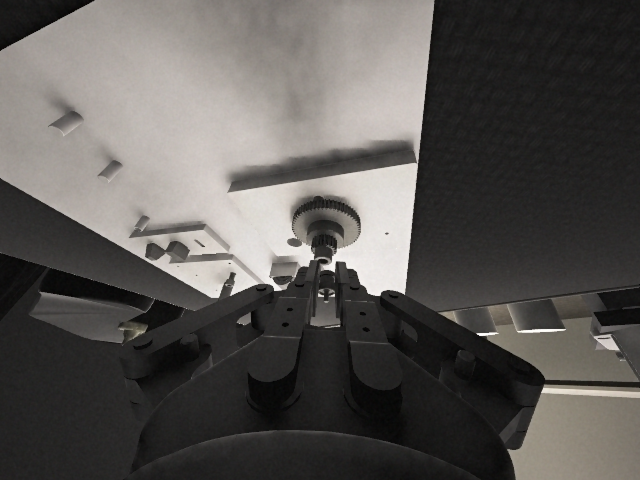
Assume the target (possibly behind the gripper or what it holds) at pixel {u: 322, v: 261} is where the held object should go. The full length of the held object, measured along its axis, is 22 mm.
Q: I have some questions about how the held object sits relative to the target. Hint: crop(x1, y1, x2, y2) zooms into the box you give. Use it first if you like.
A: crop(290, 240, 390, 340)
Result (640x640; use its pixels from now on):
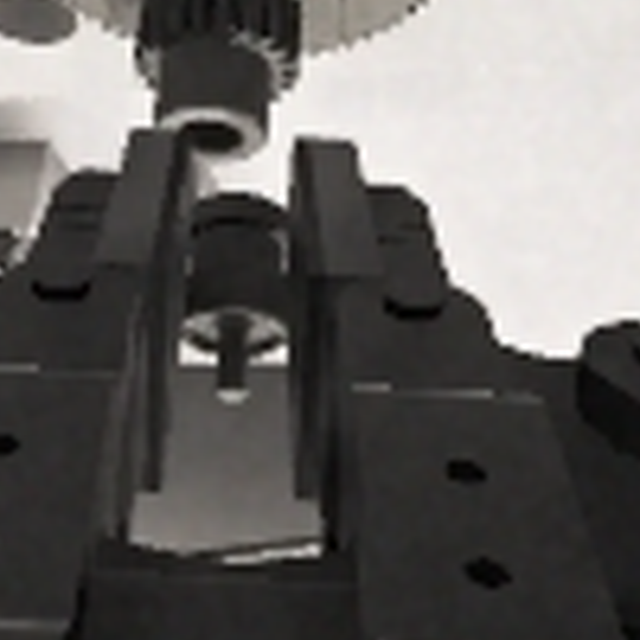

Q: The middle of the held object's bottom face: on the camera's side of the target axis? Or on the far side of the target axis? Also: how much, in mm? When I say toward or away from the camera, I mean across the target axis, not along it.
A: camera's side, 9 mm

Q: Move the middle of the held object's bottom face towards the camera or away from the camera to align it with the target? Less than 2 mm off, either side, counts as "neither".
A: away

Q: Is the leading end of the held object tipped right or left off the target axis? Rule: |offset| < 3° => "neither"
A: neither

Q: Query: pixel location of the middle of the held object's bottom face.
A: (239, 221)

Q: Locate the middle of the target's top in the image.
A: (209, 137)

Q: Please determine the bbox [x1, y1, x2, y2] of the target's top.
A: [150, 107, 268, 165]

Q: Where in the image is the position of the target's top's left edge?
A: (150, 132)

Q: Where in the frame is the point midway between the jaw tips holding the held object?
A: (238, 242)

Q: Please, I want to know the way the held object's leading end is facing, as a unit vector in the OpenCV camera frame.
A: [0.07, -0.77, 0.63]

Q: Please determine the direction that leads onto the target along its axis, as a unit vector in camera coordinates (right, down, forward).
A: [0.09, -0.82, 0.57]

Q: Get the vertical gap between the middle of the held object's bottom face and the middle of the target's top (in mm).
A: 16 mm

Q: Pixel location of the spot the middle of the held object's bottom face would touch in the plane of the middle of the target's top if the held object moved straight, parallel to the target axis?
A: (248, 103)
